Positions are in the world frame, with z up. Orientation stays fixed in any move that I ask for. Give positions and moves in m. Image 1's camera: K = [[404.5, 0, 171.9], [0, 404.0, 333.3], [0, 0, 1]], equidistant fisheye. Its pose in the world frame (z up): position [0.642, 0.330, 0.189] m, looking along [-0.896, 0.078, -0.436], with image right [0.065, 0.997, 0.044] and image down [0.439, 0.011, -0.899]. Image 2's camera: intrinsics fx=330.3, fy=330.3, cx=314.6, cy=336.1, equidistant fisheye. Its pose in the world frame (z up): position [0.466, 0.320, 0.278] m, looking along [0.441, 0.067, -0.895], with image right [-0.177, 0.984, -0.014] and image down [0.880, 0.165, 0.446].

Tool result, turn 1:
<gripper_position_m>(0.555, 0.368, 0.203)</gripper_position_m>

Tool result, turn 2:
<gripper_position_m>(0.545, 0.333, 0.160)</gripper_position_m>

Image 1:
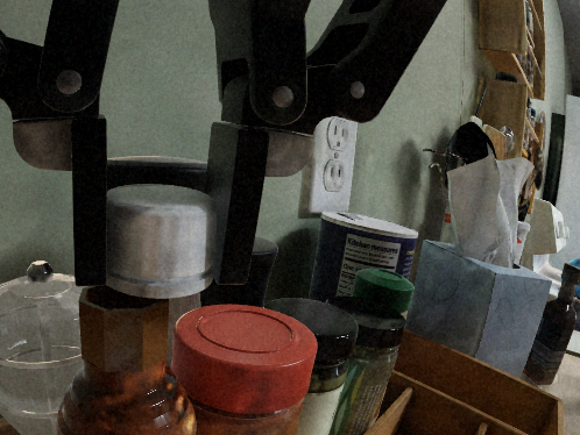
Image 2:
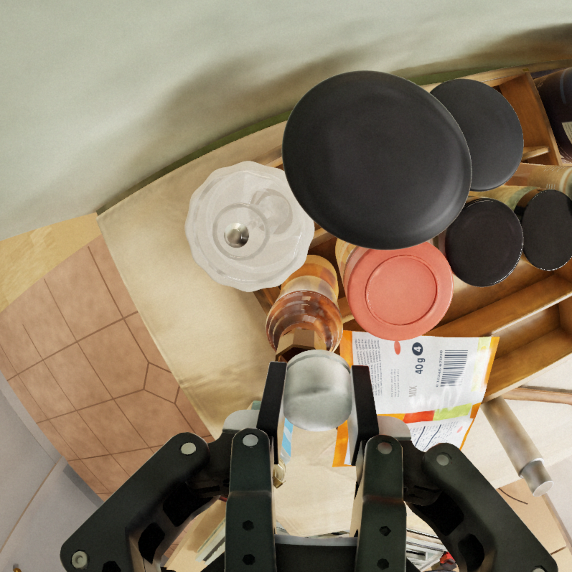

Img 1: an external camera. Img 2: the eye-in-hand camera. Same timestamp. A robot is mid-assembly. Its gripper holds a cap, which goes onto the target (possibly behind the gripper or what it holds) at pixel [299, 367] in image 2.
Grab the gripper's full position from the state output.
(0.545, 0.333, 0.160)
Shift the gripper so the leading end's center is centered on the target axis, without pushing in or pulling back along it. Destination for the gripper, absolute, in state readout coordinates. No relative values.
(0.546, 0.325, 0.160)
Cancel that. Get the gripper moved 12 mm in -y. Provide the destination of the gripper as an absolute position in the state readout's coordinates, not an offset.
(0.545, 0.321, 0.160)
